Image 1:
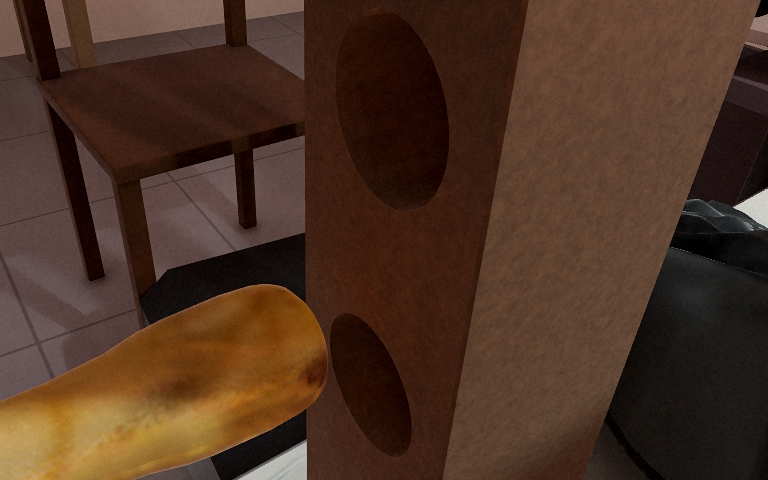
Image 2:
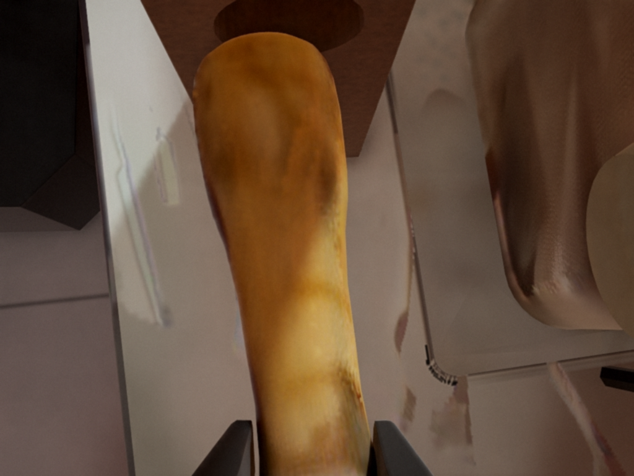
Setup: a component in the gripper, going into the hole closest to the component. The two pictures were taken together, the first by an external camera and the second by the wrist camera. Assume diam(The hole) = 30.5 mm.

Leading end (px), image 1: (310, 333)
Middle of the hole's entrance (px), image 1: (367, 384)
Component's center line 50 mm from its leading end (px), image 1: (26, 456)
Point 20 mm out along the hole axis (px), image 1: (277, 424)
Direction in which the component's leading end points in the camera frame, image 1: [0.79, -0.29, 0.55]
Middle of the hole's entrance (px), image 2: (289, 26)
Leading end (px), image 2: (257, 46)
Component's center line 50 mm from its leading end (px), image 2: (297, 327)
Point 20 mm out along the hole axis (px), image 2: (296, 122)
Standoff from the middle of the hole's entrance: 10 mm
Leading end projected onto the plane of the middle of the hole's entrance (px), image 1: (353, 316)

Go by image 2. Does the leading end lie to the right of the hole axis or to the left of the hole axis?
Left

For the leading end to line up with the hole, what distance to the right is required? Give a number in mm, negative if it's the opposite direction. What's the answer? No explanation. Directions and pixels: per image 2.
+6

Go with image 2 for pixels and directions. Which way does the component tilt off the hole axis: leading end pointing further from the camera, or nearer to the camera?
Further

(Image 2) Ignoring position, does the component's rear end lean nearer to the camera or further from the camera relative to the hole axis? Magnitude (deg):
Nearer, 2 degrees

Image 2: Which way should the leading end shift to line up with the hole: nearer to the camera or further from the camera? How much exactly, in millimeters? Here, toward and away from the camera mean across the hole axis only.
Further, 13 mm

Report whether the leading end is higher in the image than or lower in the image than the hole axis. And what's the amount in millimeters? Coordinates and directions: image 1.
Higher, 13 mm

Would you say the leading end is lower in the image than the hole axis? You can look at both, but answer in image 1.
No
